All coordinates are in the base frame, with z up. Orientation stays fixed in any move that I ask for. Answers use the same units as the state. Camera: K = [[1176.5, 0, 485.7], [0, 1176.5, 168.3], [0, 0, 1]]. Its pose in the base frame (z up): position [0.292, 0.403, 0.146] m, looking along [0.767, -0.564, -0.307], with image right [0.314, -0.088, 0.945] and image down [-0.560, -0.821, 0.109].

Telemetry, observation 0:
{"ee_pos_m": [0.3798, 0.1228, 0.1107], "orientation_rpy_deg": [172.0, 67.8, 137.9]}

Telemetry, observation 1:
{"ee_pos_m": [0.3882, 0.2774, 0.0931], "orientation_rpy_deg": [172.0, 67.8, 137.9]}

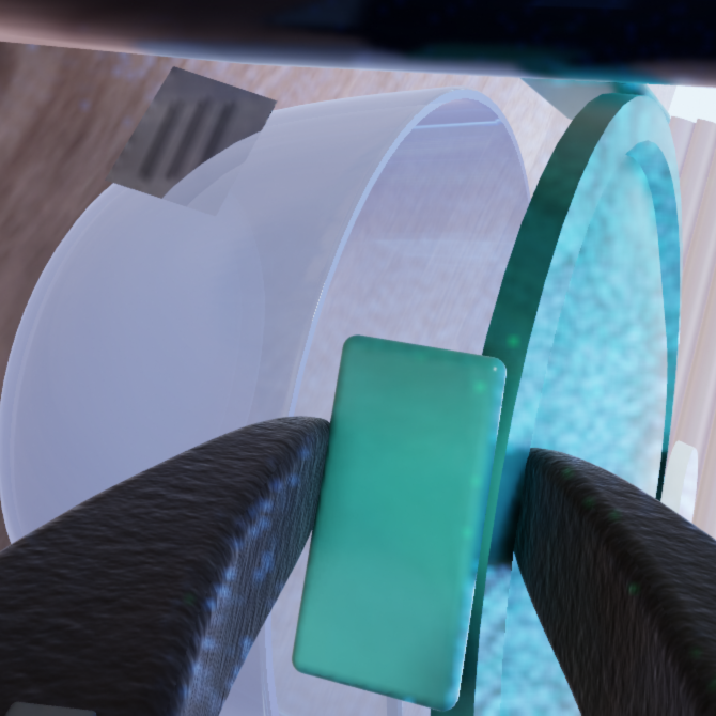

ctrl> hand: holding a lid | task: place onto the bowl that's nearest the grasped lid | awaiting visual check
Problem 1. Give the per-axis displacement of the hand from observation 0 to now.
[0.0084, 0.1546, -0.0176]
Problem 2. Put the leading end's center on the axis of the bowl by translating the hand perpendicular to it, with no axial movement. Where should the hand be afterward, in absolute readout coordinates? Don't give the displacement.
[0.3947, 0.2743, 0.0931]
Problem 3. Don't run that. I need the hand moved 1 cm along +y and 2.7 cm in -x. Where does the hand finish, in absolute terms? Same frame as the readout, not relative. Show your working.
Now at [0.3882, 0.2774, 0.0931]
Move by [-0.0270, 0.0100, 0.0000]
x: 0.3882 - 0.0270 = 0.3612
y: 0.2774 + 0.0100 = 0.2874
z: 0.0931 + 0.0000 = 0.0931
Answer: [0.3612, 0.2874, 0.0931]
